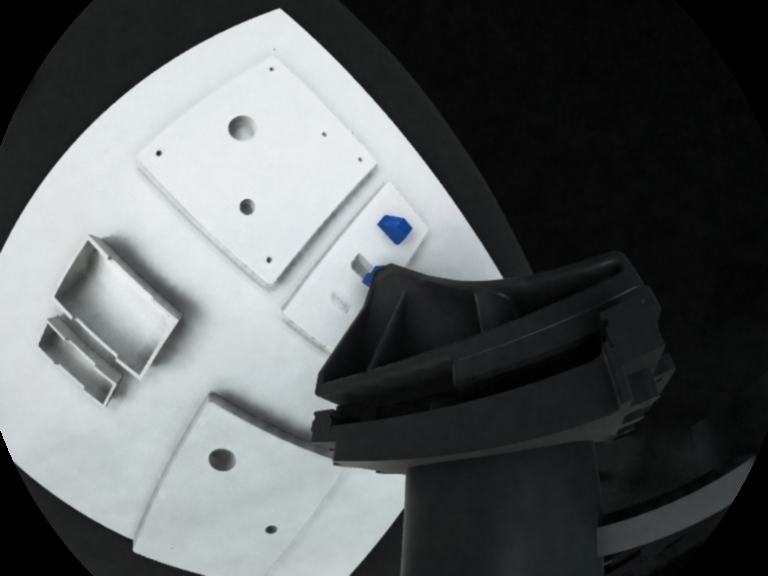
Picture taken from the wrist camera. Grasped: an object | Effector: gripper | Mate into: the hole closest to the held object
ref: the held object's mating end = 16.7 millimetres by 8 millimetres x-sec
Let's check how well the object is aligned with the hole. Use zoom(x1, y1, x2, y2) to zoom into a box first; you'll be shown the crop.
zoom(310, 220, 430, 340)
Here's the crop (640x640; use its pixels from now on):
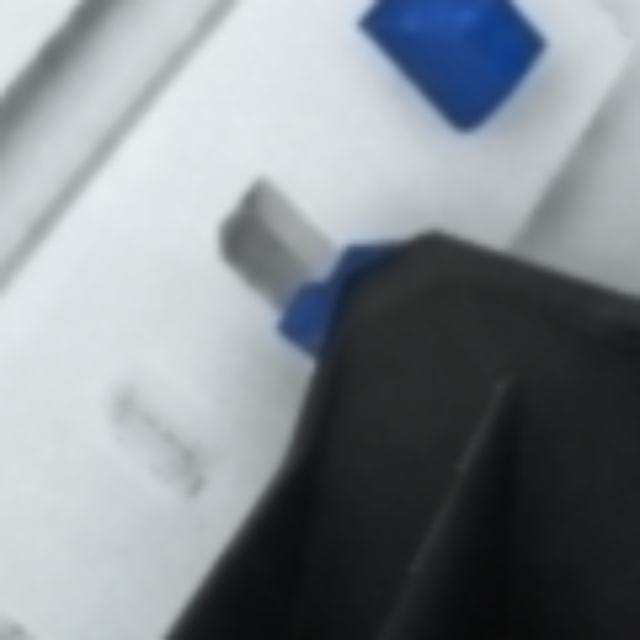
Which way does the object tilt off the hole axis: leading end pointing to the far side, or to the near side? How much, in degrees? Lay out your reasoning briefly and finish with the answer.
If it were straight, the object would be seen about 33° from end-on
It's seen about 37° from end-on
Its back end leans 37 - 33 = 4° to the far side, so its leading end points to the near side
Answer: Near side, 4°
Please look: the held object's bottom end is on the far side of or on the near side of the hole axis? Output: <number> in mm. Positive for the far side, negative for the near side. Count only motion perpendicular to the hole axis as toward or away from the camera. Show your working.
Leading end at (340, 340), hole at (292, 262)
Gap along the axis ≈ 11.6 mm
Pushed straight in, it lands at (288, 339)
Its miss has a component of 4.6 px to the near side
Scale that way ≈ 7.08 px/mm
Offset = 4.6 / 7.08 = 0.6 mm
Answer: -0.6
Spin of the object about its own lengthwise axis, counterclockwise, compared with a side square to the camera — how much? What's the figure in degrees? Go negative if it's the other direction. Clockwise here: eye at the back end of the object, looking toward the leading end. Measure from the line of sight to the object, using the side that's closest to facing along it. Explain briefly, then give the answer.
Across its leading end, its midline runs from (325, 370) to (355, 312)
Square to the camera, that would run from (339, 375) to (341, 306)
So it's rolled about 32° clockwise
Answer: -32
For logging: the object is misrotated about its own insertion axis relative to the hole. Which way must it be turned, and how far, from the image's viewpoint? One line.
clockwise 5 degrees
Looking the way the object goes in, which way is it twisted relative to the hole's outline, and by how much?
Counterclockwise, 5°
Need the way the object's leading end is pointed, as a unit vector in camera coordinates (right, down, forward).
[-0.63, -0.03, 0.78]
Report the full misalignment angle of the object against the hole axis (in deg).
4°
